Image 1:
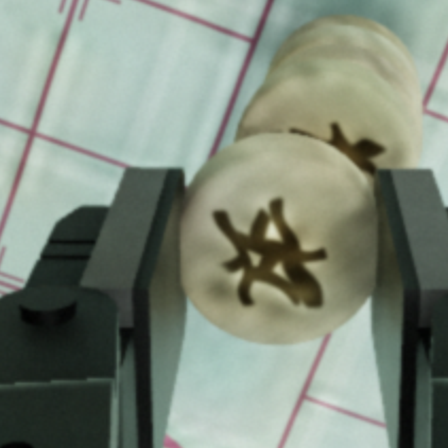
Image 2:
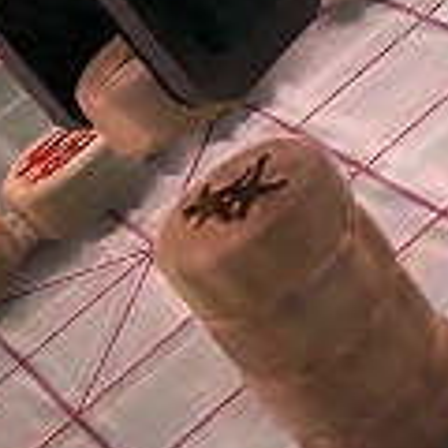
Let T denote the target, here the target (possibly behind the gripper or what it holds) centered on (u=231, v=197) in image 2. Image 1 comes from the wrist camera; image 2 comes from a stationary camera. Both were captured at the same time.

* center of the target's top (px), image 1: (323, 163)
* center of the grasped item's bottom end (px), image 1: (279, 222)
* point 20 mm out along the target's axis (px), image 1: (312, 217)
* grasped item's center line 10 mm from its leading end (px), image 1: (279, 255)
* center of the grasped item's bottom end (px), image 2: (203, 93)
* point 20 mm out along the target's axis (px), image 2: (137, 76)
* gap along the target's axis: 13.9 mm
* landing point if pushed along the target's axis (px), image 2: (268, 178)
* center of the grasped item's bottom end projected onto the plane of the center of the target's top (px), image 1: (289, 185)

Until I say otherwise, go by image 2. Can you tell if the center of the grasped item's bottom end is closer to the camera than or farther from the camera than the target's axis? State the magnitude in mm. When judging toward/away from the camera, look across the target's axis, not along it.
closer, 2.5 mm

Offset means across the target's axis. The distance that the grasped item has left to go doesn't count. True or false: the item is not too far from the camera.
True

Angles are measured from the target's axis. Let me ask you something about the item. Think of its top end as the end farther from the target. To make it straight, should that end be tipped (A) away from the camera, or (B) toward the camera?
B

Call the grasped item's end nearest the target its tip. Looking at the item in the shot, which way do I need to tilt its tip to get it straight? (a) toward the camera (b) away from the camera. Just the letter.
b

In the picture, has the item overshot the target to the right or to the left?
It has overshot to the right.

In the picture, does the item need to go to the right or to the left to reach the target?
It needs to go to the left.

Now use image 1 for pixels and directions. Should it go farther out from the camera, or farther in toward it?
Farther in toward the camera, 4.2 mm.

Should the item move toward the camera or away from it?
toward
